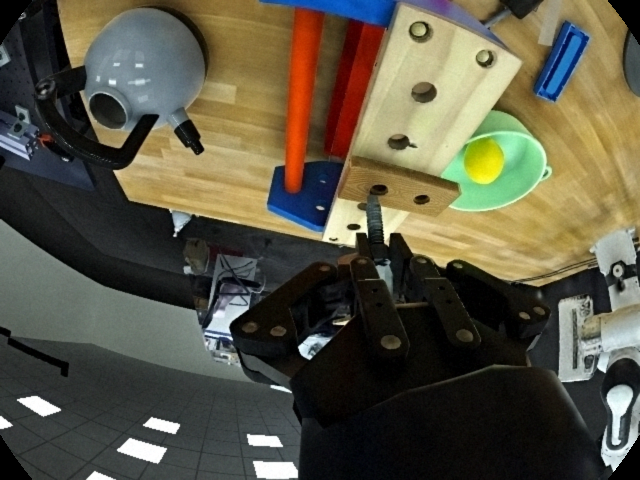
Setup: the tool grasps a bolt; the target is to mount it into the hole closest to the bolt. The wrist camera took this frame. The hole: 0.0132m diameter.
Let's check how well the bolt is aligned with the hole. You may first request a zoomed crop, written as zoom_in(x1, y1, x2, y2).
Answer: zoom_in(330, 150, 430, 250)
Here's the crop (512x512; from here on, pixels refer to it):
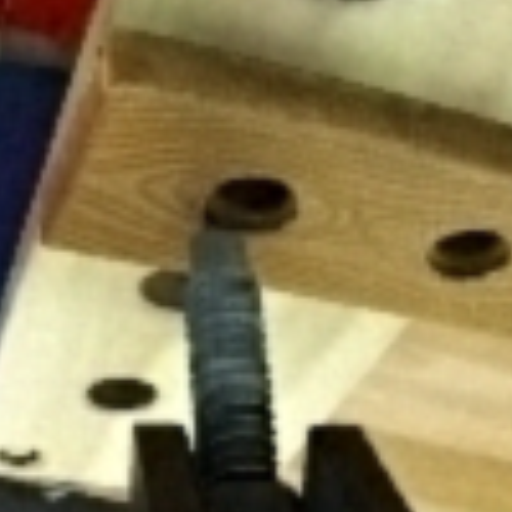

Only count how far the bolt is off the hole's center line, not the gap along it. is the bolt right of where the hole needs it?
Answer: no

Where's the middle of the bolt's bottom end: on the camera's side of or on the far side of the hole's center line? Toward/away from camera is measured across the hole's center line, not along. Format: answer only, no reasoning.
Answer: Far side

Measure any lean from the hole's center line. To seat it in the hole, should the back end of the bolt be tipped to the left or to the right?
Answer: left

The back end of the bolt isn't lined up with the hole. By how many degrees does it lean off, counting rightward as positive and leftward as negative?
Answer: +3°
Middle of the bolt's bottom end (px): [216, 242]
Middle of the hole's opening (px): [251, 207]
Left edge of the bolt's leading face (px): [188, 244]
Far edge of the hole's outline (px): [252, 233]
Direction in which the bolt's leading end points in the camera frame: [0.02, -0.90, 0.44]
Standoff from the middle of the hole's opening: 1.9 mm
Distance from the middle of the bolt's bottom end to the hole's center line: 7.8 mm
